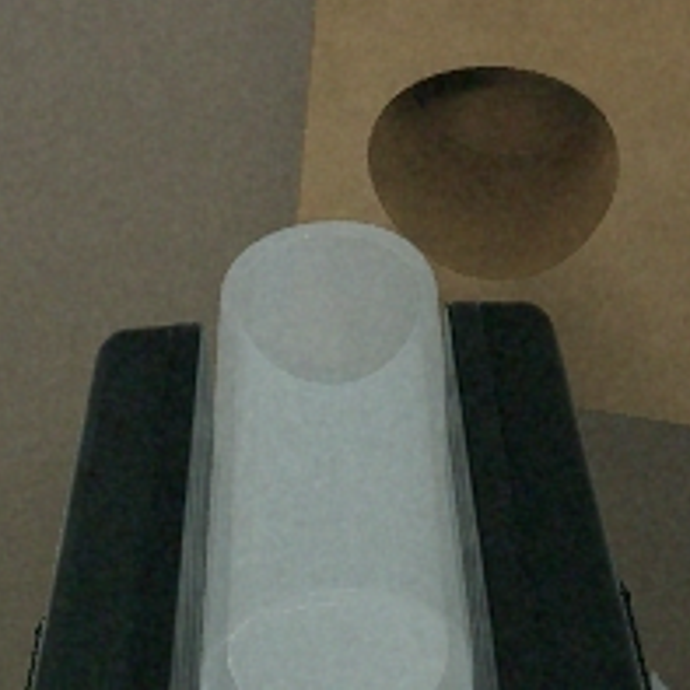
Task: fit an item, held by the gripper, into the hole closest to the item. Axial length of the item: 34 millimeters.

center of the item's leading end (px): (329, 308)
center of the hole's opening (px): (492, 173)
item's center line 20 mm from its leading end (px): (335, 502)
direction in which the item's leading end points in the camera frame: [-0.03, -0.44, 0.90]
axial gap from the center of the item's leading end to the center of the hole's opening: 2.6 mm
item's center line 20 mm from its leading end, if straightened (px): (278, 502)
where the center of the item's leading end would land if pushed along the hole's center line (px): (335, 287)
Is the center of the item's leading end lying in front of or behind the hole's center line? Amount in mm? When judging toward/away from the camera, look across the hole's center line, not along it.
12.4 mm behind
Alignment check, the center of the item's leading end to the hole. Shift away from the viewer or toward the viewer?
toward
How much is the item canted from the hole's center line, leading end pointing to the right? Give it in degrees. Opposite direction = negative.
-10
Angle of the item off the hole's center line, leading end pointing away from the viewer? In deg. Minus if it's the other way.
2
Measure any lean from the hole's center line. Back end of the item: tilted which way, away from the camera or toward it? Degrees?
Toward the camera, 2°
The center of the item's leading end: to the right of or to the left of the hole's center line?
left
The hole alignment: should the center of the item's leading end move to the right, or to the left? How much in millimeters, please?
9.6 mm right
